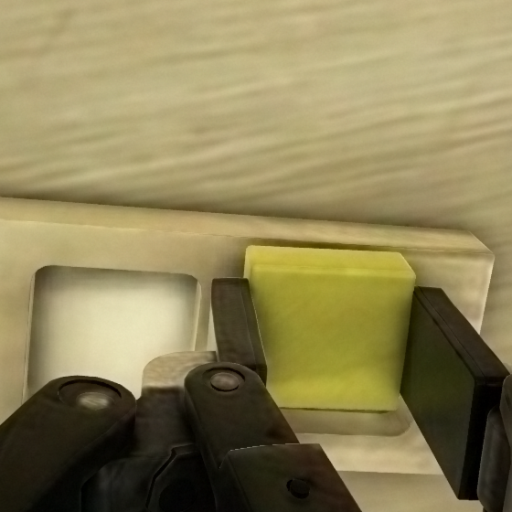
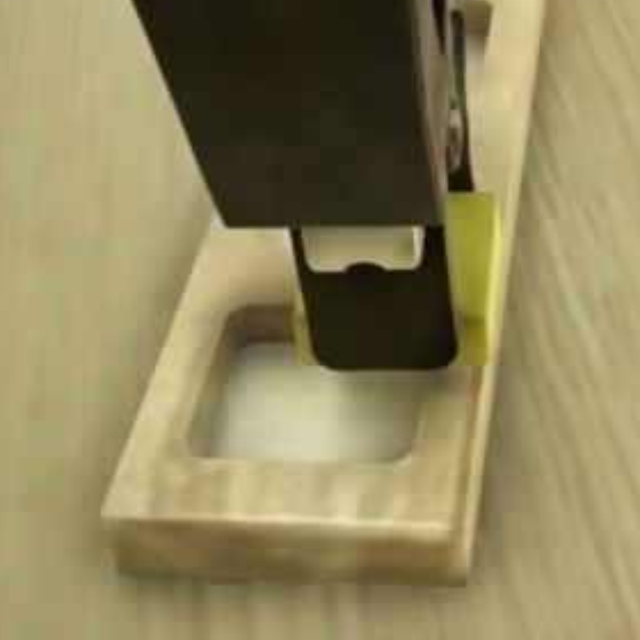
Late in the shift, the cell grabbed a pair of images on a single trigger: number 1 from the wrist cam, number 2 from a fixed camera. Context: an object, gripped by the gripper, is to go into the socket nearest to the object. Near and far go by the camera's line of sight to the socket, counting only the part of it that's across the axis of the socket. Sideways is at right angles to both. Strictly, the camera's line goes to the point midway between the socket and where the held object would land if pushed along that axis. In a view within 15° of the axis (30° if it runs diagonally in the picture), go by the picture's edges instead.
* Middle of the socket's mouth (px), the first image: (344, 360)
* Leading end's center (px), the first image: (316, 314)
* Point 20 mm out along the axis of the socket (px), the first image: (370, 413)
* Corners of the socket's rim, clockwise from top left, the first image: (275, 278), (436, 289), (409, 438), (254, 431)
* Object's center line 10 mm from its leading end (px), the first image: (326, 338)
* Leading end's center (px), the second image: (406, 302)
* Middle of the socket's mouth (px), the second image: (315, 378)
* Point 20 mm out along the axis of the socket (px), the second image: (298, 284)
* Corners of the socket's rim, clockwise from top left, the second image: (230, 302), (439, 307), (410, 464), (178, 456)
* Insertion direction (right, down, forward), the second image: [0.05, 0.78, 0.63]
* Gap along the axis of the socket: 7.8 mm
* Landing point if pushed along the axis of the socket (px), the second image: (410, 338)
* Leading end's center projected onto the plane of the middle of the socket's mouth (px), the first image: (308, 297)
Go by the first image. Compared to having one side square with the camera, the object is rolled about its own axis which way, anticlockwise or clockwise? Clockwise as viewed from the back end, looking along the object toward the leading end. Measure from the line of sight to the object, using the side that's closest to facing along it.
Clockwise
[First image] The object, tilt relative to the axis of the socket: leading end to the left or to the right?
Right
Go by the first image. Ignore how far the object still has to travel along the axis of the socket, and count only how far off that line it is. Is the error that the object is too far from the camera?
No
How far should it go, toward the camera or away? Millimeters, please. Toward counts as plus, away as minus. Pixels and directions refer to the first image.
-17.3 mm
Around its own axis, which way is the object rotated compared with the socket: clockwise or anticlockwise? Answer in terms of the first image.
Anticlockwise
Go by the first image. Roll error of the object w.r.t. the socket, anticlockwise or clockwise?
Anticlockwise
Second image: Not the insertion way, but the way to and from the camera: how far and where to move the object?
5.9 mm closer to the camera
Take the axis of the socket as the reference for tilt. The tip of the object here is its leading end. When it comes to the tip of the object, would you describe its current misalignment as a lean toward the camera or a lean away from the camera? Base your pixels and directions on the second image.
Toward
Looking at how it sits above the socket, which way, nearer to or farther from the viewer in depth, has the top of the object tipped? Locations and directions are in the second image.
Away from the viewer
